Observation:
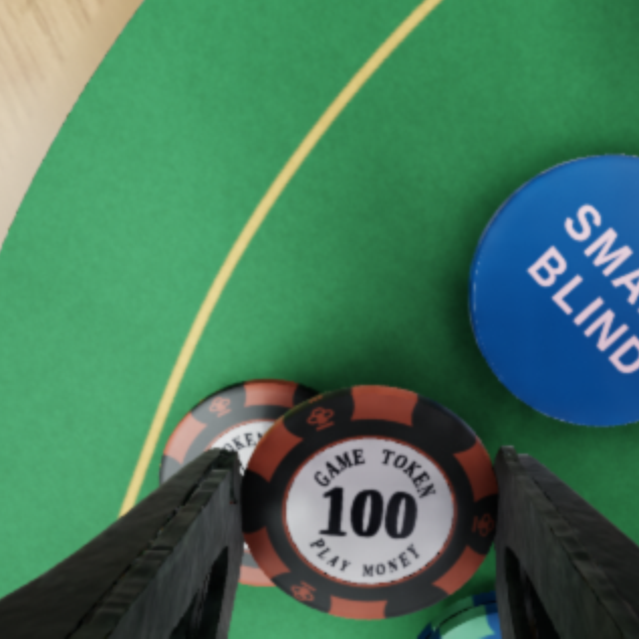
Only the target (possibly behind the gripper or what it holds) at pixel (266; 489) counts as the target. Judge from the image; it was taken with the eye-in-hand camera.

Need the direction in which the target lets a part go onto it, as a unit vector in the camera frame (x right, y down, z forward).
[-0.02, -0.13, 0.99]

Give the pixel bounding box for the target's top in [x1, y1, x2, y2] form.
[156, 384, 374, 589]

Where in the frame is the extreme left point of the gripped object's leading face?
(243, 478)

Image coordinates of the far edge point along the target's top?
(247, 587)

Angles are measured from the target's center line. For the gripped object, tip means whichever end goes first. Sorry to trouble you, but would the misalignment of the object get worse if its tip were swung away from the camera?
No

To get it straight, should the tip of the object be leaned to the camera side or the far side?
Lean it 6.3° to the far side.

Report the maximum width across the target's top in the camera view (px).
219 px

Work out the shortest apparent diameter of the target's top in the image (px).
203 px

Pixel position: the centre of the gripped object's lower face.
(370, 500)

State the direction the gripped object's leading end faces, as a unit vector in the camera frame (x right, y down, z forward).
[-0.01, -0.24, 0.97]

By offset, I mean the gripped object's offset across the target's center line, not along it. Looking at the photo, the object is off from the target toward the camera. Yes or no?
Yes

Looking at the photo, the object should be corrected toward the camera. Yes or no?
No

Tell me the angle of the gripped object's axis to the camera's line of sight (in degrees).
36.7°

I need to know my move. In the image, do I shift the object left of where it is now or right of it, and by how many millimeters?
Left of it, 17.5 mm

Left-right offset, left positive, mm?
-17.5 mm
